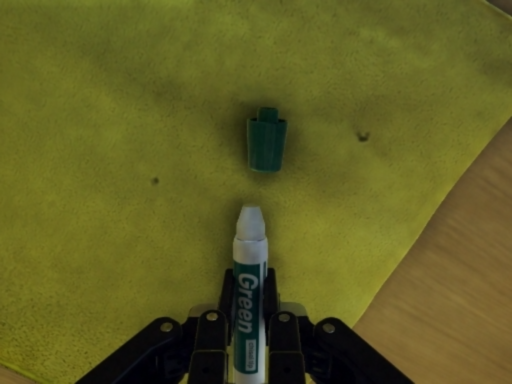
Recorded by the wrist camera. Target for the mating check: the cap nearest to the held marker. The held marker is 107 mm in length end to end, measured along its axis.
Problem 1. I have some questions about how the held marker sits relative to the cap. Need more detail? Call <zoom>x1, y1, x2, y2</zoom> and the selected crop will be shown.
<zoom>190, 130, 350, 290</zoom>
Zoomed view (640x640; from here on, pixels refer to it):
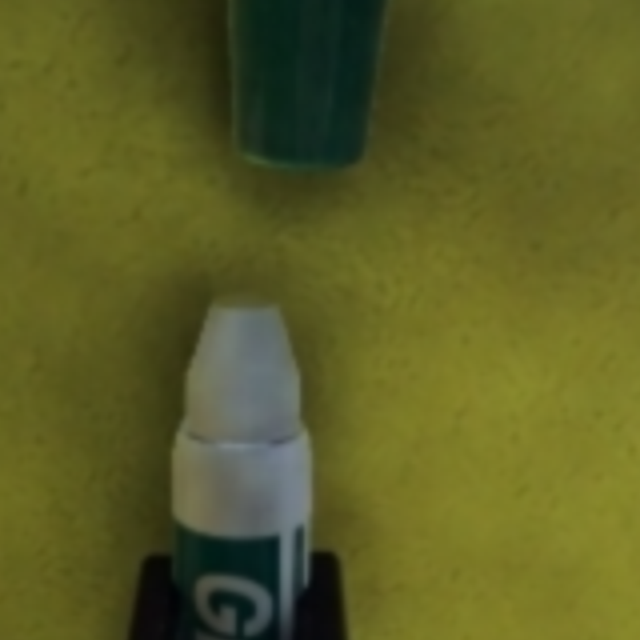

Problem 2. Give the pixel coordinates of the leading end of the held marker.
[244, 301]

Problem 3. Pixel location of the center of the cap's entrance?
[300, 152]

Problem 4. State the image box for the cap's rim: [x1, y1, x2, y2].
[239, 136, 361, 168]

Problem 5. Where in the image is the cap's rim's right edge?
[361, 155]

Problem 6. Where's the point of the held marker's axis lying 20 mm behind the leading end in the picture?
[242, 452]

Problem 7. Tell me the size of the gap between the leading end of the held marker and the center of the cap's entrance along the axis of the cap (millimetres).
20

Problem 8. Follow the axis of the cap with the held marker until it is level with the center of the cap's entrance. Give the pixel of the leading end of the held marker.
[250, 149]

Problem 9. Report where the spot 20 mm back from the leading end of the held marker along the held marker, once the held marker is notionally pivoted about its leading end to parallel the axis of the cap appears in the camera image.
[238, 445]

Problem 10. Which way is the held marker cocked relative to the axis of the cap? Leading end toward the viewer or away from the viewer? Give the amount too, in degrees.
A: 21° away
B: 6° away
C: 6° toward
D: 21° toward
B

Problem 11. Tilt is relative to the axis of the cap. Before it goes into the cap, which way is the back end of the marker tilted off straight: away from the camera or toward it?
The back end is tilted 6° toward the camera.

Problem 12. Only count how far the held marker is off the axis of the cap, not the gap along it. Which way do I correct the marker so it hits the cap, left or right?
right

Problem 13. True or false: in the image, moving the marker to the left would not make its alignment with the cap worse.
False
